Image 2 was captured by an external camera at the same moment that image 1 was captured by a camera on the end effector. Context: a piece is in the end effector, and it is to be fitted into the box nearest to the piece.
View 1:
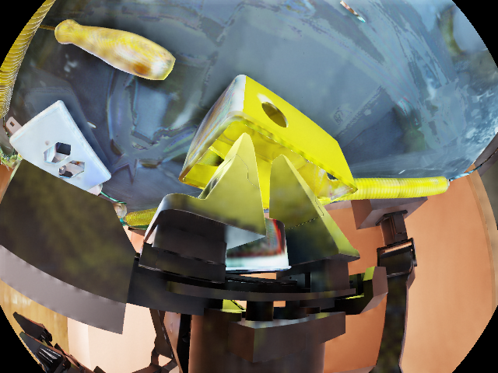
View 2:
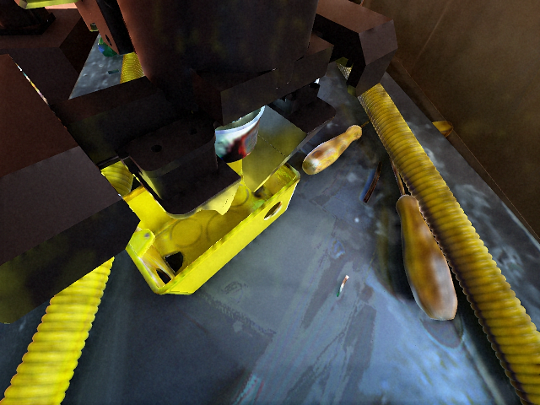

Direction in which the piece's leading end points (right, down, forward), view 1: [-0.05, -0.87, 0.49]
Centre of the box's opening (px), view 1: (276, 186)
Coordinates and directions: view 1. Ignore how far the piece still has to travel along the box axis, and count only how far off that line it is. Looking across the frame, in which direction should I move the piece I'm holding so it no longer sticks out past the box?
To the right.
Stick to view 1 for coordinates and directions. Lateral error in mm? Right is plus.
-17.2 mm
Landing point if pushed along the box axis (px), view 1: (248, 178)
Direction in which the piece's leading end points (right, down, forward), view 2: [-0.04, 0.46, 0.89]
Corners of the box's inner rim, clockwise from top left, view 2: (105, 210), (240, 128), (299, 174), (160, 289)
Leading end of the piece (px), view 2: (222, 135)
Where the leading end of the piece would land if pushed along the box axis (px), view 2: (230, 171)
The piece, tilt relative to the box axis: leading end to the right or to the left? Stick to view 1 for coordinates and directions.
Left
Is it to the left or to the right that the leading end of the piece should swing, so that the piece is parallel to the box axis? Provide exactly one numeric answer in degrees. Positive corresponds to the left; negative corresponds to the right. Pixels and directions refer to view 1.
-3
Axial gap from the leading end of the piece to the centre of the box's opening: 31.8 mm
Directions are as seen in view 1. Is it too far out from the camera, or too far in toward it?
Too far in toward the camera, 10.8 mm.
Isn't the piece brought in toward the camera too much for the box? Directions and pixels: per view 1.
Yes
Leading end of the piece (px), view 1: (248, 229)
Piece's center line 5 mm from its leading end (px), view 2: (221, 128)
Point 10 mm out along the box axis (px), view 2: (205, 182)
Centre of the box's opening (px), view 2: (208, 191)
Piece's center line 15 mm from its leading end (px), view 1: (249, 257)
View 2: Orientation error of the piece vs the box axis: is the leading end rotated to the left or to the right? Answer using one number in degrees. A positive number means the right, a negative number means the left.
+1
